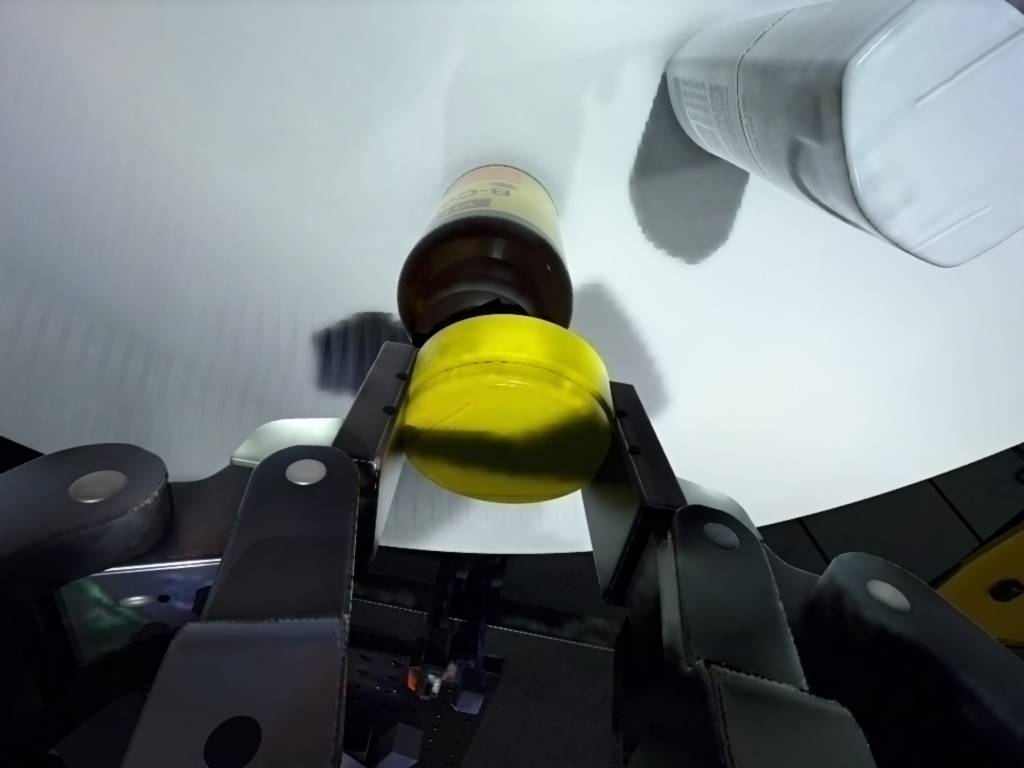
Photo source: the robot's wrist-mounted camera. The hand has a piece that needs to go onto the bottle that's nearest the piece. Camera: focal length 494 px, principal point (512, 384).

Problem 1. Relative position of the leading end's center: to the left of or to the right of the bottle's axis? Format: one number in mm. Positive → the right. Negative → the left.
+8
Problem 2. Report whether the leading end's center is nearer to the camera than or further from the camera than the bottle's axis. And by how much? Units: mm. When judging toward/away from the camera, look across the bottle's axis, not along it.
3 mm nearer
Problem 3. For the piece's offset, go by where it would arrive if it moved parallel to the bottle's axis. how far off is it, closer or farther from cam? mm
closer, 3 mm
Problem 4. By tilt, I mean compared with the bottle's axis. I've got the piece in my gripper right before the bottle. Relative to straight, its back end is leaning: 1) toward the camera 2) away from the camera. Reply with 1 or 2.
2
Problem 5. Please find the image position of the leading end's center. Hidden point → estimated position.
(509, 391)
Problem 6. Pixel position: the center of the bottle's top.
(477, 351)
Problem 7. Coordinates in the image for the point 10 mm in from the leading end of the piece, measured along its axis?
(505, 430)
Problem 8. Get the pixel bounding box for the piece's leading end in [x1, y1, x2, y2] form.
[411, 314, 609, 448]
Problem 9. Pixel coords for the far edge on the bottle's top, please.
(473, 405)
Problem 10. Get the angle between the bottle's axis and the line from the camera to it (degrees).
30
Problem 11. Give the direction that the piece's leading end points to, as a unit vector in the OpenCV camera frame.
[0.07, -0.73, 0.68]
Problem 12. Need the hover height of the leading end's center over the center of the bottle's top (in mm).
19
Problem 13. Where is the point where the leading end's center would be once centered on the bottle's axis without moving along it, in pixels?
(470, 398)
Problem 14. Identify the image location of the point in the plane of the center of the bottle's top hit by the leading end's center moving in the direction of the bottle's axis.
(511, 345)
